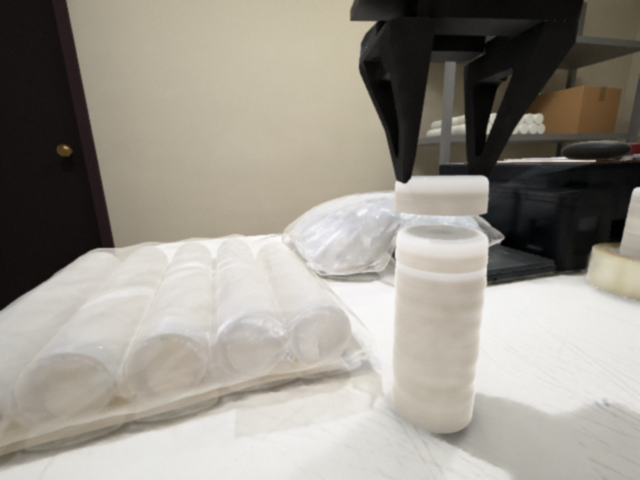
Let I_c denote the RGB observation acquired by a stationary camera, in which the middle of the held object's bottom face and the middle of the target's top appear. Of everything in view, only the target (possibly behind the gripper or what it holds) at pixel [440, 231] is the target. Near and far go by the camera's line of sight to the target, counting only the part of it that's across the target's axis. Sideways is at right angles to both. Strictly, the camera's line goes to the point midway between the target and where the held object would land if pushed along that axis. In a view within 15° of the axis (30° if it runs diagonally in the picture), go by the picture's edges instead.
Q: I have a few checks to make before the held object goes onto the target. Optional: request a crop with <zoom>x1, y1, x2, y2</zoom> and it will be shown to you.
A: <zoom>340, 110, 500, 270</zoom>
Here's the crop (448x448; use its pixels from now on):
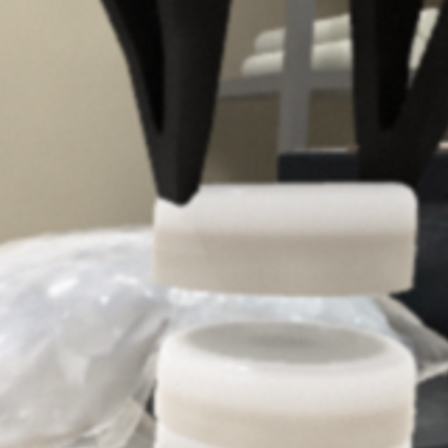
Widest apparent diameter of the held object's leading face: 261 px
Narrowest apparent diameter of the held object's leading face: 27 px
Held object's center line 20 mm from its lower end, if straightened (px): (280,188)
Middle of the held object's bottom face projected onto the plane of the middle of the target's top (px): (271,335)
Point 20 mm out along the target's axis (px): (288,248)
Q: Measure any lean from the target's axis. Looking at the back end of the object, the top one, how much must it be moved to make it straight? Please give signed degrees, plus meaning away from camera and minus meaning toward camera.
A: -2.6°
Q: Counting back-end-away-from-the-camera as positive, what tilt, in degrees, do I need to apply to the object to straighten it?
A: -2.6 degrees
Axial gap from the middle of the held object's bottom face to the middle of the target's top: 12.3 mm
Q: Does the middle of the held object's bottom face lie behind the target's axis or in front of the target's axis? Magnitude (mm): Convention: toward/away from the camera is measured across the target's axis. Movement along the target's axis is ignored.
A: Hard to tell from this view: probably between 7.0 mm in front and 6.0 mm behind. I'd look again from closer, or from another side.
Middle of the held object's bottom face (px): (274,281)
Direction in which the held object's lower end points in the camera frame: [0.01, 0.98, 0.20]
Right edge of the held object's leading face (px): (411,285)
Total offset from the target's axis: 4.7 mm
